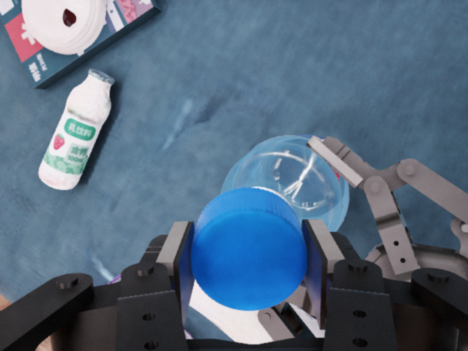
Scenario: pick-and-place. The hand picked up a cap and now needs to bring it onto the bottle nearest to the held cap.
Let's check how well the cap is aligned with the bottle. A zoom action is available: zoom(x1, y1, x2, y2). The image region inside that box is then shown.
zoom(140, 151, 340, 351)
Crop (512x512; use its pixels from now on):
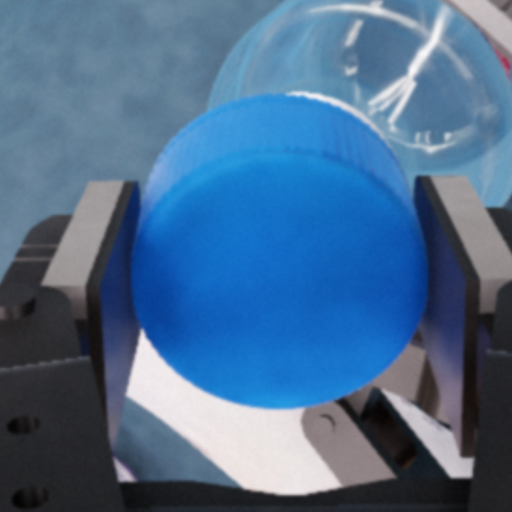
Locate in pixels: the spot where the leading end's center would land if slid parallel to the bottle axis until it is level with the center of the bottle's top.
x=304, y=188
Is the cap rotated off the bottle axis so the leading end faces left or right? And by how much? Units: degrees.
14 degrees left
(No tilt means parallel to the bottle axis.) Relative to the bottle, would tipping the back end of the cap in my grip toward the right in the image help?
No
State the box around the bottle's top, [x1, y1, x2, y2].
[208, 93, 404, 289]
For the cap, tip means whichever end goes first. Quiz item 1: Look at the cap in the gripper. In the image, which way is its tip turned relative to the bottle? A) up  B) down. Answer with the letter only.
A
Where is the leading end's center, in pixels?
x=276, y=218
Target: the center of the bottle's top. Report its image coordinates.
x=303, y=192
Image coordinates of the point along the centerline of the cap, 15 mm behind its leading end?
x=278, y=269
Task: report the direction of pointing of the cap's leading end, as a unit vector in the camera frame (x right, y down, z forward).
[0.02, -0.33, 0.94]
